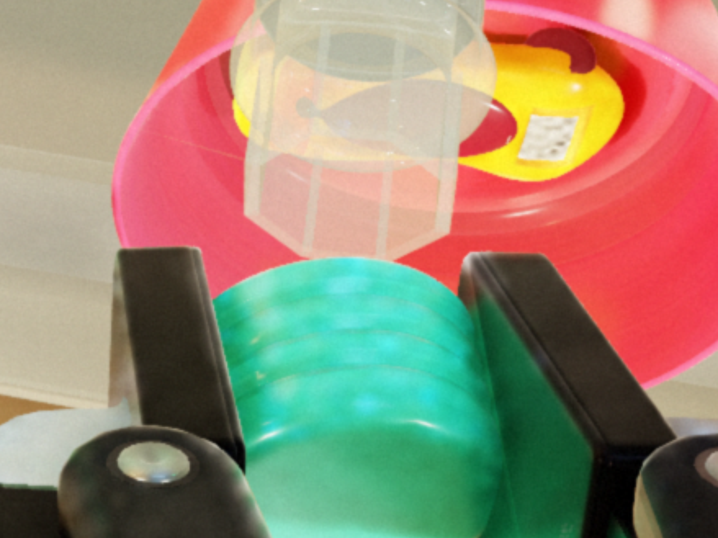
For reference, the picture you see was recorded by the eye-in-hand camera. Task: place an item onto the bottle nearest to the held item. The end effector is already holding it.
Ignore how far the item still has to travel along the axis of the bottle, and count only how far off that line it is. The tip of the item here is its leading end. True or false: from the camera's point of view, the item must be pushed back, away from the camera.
True
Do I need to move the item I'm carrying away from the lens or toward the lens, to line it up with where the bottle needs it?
I need to move it away from the lens.
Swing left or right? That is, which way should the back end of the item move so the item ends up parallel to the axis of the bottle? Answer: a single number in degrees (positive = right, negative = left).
-12.8
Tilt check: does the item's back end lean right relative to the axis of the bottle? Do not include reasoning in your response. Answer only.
Yes
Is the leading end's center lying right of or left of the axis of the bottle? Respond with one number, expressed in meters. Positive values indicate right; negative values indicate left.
-0.0008
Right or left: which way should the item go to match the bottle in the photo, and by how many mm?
Right, 0.8 mm
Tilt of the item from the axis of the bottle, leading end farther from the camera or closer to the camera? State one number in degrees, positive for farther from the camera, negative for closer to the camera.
3.5
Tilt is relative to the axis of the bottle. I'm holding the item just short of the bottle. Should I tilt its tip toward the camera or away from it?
Toward the camera.
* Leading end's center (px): [321, 350]
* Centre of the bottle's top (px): [347, 197]
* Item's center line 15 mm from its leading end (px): [347, 492]
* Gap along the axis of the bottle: 0.0193 m
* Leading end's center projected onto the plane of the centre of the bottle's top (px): [340, 183]
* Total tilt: 13.2 degrees
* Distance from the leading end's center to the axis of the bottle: 0.0020 m
